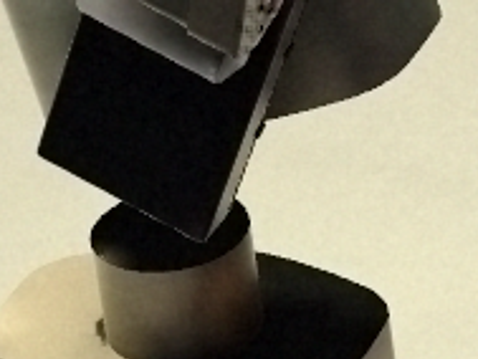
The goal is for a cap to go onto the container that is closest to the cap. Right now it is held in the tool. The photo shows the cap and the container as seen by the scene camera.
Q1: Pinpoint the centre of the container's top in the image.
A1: [169, 228]
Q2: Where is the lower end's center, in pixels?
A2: [240, 63]
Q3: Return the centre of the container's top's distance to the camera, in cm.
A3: 57.2 cm
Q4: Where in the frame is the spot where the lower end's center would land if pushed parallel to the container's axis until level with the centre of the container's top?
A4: [261, 200]
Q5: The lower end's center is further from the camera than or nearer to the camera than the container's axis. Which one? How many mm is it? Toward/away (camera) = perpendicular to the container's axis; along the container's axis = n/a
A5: 3 mm further
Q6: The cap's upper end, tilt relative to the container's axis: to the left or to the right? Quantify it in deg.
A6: 10 deg left
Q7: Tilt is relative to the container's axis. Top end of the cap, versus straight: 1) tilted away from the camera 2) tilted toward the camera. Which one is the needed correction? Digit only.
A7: 2
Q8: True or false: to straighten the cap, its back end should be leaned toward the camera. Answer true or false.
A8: true
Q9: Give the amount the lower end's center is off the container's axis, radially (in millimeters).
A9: 11
